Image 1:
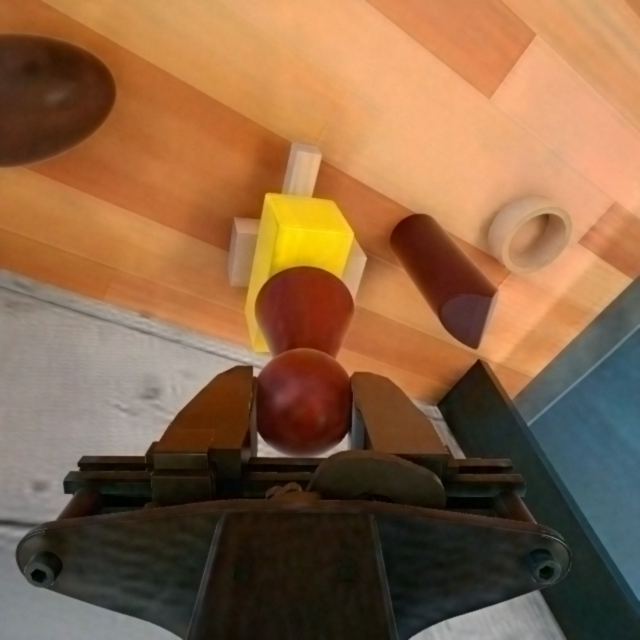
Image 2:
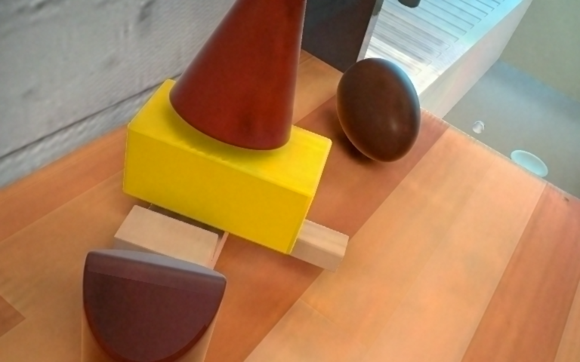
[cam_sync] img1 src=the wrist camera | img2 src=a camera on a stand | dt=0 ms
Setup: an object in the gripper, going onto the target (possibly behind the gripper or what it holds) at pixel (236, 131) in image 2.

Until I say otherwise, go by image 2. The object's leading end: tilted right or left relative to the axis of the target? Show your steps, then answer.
Leading end at [230, 116]
30 mm back along its center line: [265, 25]
If it were straight, that would be at [250, 29]
The difference has a component of 13.5 px right
At about 3.65 px/mm, that's 13.5 / 3.65 = 3.7 mm
Its back end leans asin(3.7 / 30) = 7° that way, so its leading end points left
So: Left
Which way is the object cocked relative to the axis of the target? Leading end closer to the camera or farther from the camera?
Closer
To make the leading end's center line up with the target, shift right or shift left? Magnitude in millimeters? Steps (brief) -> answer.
Leading end at [230, 116], target at [236, 131]
Gap along the axis ≈ 5.5 mm
Pushed straight on, it lands at [227, 130]
Its miss has a component of 9.2 px left
Scale that way ≈ 3.22 px/mm
Offset = 9.2 / 3.22 = 2.9 mm
So: 2.9 mm right
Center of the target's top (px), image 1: [301, 296]
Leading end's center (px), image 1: [304, 310]
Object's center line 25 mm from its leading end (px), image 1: [304, 345]
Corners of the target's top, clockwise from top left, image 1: [278, 224], [356, 233], [319, 354], [252, 353]
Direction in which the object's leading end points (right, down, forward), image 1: [-0.02, -0.51, 0.86]
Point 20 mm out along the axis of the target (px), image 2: [249, 79]
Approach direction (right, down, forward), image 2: [-0.25, 0.71, 0.66]
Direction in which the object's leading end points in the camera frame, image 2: [-0.38, 0.80, 0.46]
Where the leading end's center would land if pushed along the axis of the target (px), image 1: [301, 302]
